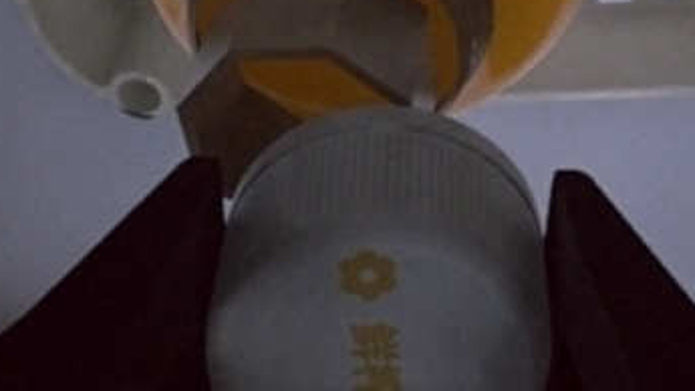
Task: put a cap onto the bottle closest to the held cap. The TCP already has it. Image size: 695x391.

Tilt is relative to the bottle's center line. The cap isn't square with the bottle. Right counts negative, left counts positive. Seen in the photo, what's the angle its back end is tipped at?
-3°
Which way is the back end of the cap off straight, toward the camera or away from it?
Toward the camera, by 13°.
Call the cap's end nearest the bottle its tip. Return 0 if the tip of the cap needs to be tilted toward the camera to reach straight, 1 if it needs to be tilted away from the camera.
0
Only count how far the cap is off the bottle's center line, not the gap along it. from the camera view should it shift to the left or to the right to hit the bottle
to the left
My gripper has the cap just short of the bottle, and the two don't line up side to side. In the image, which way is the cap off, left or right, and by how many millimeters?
Right, 10 mm
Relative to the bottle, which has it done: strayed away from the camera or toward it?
away
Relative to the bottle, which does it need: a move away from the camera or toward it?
toward
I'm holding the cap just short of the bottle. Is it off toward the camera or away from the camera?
It's off away from the camera.
